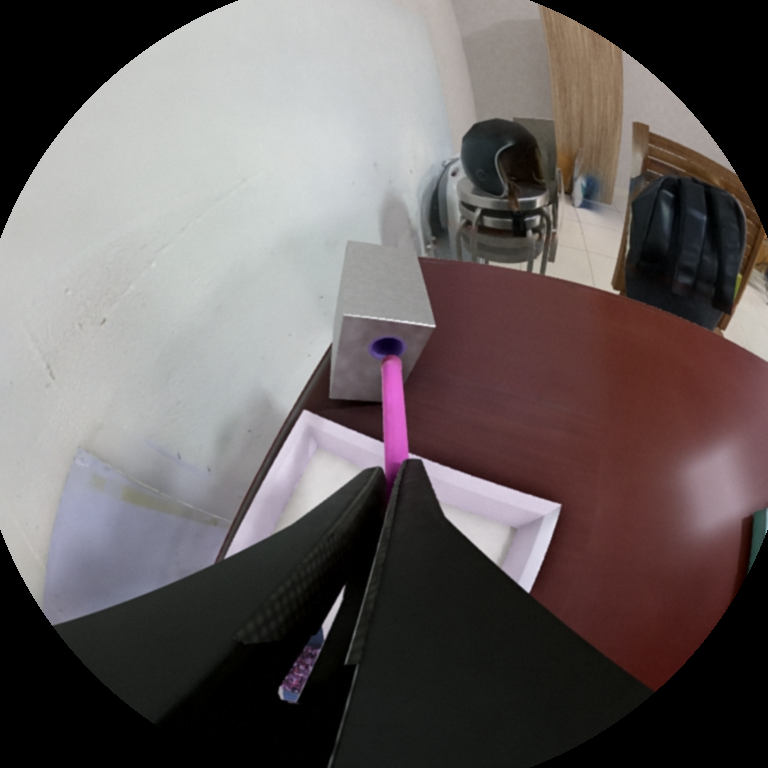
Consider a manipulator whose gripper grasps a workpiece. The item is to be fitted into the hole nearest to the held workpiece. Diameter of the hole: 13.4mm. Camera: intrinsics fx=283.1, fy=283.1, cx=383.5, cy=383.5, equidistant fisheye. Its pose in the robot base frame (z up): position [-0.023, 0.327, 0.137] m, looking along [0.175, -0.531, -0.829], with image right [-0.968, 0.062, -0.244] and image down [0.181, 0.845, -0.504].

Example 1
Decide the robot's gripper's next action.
Swing the workpiece's tail end 8 degrees away from the viewer, pivoting on its leading end. Shift the workpiece 5.1 mm away from the viewer. Then push it straight in.
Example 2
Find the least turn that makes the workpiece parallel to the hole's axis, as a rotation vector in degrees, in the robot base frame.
[-8, 0, 0]
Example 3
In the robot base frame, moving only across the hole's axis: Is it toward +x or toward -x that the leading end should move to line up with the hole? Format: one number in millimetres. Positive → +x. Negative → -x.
1.8
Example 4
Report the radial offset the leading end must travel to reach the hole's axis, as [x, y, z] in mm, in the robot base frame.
[1.8, 0.0, -4.9]
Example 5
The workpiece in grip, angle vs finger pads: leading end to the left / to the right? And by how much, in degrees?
0 degrees
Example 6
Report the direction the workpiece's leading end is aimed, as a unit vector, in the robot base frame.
[0.00, -0.99, -0.14]
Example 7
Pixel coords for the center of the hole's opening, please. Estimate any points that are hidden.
x=387, y=348
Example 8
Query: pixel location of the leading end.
x=390, y=360
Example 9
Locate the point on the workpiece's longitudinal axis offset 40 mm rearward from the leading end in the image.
x=396, y=458
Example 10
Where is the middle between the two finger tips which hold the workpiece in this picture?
x=396, y=479
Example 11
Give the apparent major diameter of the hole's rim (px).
33 px
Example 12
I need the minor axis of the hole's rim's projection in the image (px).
21 px
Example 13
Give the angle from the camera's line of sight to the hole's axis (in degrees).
51 degrees
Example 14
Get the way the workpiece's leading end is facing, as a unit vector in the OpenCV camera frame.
[-0.03, -0.77, 0.64]
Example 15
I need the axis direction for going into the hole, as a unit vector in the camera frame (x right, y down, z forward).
[-0.06, -0.84, 0.53]
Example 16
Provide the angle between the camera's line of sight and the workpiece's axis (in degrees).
45 degrees
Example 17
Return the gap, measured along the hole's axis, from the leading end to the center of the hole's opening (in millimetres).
10.1 mm
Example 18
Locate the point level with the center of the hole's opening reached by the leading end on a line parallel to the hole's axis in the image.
x=388, y=340
